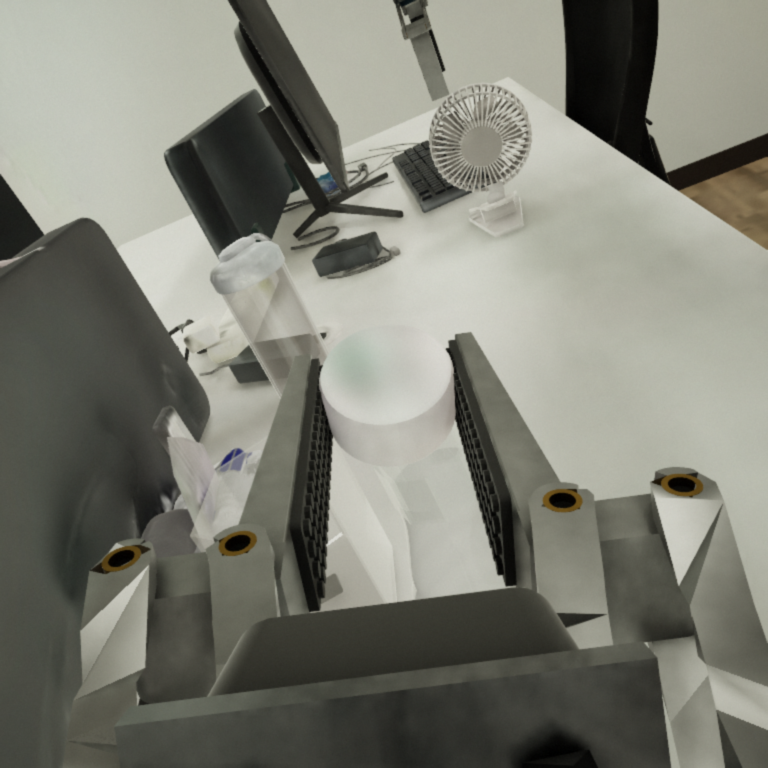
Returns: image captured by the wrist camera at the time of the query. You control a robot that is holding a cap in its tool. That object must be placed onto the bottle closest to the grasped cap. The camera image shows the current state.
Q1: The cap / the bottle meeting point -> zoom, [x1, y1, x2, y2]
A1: [280, 310, 510, 540]
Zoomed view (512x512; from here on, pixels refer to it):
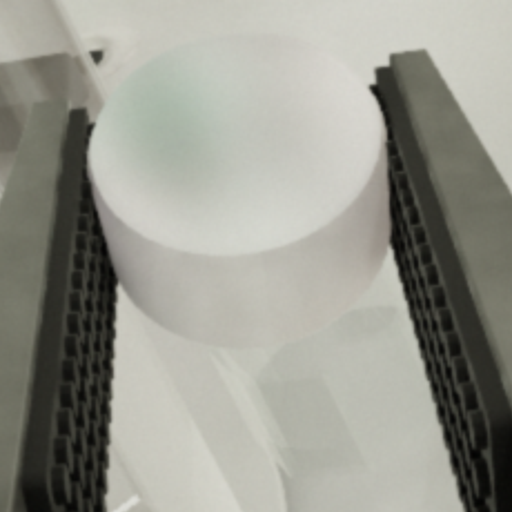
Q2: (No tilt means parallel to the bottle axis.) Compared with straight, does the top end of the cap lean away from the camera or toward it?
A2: toward
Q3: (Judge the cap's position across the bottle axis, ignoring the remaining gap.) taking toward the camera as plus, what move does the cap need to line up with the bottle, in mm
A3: +1.1 mm
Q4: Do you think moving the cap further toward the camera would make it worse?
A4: No
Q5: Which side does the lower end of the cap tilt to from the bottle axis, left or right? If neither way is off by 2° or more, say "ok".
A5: left
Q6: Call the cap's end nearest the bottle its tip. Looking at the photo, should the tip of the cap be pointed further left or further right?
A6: It should be pointed further right.
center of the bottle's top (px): (311, 308)
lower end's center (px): (250, 238)
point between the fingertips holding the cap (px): (241, 164)
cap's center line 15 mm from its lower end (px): (237, 157)
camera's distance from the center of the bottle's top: 19.1 cm
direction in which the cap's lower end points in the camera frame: [0.10, 0.64, 0.76]
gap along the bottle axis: 12.0 mm
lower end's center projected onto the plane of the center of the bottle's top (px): (287, 315)
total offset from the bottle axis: 3.2 mm
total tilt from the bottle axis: 26.0°
